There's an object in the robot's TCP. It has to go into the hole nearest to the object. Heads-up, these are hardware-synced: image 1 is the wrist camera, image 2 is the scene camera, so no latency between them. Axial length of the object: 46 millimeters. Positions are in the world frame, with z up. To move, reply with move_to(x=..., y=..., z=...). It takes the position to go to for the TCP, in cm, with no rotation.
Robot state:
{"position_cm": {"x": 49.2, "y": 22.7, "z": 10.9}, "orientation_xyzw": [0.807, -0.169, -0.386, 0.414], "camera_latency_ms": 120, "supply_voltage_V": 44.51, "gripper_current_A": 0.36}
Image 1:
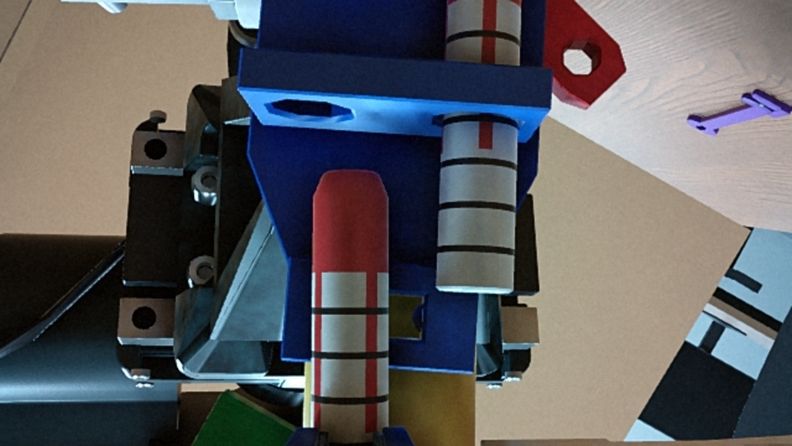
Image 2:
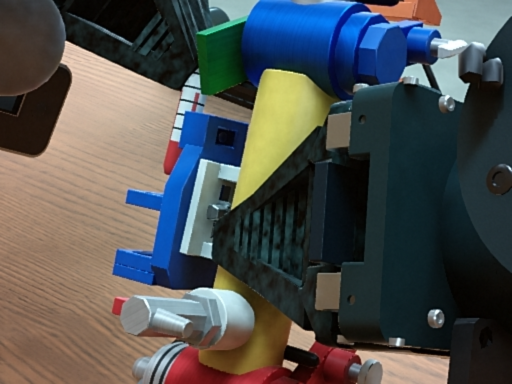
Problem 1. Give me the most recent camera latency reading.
120 ms
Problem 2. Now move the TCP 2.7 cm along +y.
move_to(x=49.2, y=25.4, z=10.9)
